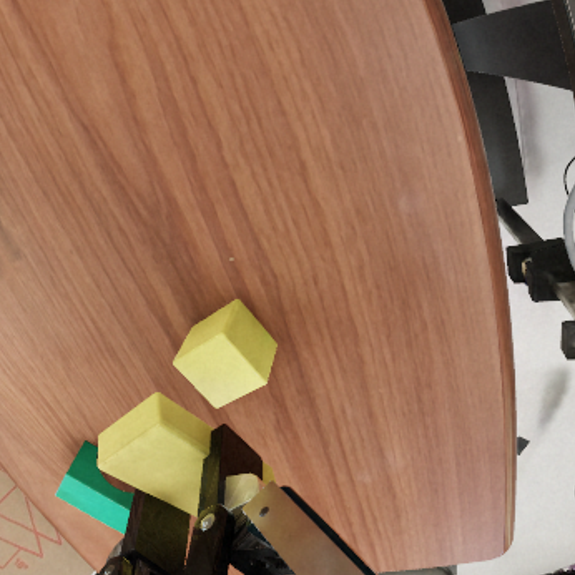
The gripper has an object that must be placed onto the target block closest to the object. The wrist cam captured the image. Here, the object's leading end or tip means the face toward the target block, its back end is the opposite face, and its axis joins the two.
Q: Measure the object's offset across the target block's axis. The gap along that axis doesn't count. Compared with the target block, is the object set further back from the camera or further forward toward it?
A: Further back
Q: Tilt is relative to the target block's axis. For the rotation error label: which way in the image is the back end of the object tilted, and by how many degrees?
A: Right, 21°
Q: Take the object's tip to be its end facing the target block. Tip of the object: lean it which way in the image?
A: Right
